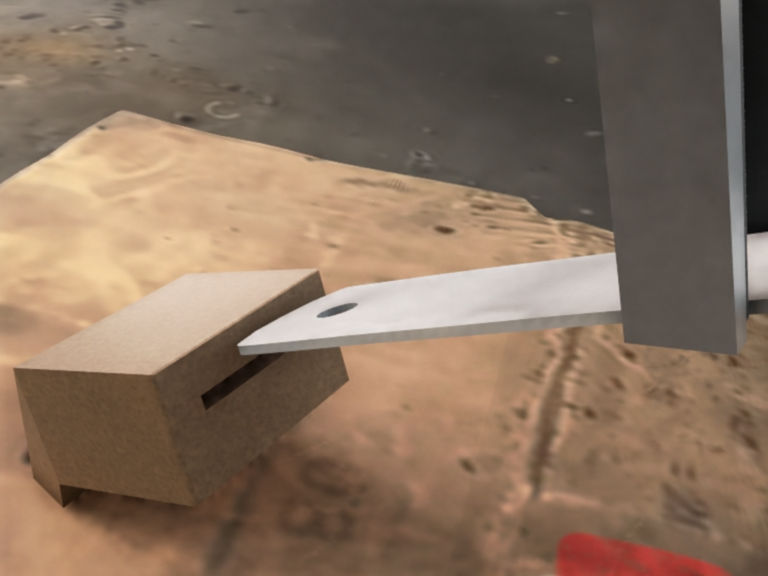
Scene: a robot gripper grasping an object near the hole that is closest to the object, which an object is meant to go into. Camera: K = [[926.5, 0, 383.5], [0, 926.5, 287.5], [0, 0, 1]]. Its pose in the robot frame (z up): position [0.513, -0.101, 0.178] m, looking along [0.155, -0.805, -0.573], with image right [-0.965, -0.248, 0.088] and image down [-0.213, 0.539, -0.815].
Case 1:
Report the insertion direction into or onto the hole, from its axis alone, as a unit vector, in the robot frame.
[0.87, -0.25, -0.42]
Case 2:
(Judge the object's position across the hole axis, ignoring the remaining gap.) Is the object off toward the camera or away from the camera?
away from the camera
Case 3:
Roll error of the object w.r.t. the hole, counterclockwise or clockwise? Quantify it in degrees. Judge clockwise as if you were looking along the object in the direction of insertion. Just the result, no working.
3 degrees clockwise
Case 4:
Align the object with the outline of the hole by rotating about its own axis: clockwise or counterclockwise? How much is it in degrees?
3 degrees counterclockwise
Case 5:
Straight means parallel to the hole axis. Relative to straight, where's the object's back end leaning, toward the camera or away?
It's leaning toward the camera.
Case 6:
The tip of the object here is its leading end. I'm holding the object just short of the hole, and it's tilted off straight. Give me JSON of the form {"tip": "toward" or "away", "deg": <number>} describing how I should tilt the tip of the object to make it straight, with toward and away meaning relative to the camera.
{"tip": "toward", "deg": 6}
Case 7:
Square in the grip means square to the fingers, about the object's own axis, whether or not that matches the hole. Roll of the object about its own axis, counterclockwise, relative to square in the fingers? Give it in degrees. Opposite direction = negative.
-2
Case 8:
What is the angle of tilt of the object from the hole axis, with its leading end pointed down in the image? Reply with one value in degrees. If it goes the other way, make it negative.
+4
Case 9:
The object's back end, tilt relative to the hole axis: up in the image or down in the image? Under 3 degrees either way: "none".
up
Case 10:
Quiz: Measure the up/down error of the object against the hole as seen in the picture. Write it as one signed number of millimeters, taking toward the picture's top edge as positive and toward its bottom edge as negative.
+8 mm
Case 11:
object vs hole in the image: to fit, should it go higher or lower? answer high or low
low
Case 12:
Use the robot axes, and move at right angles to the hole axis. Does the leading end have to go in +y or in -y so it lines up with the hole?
+y
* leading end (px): [285, 319]
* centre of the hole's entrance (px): [261, 361]
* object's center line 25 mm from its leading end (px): [380, 309]
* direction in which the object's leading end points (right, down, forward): [-0.75, 0.10, 0.66]
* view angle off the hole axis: 47 degrees
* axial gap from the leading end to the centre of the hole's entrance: 3 mm
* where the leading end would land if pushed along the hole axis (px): [273, 319]
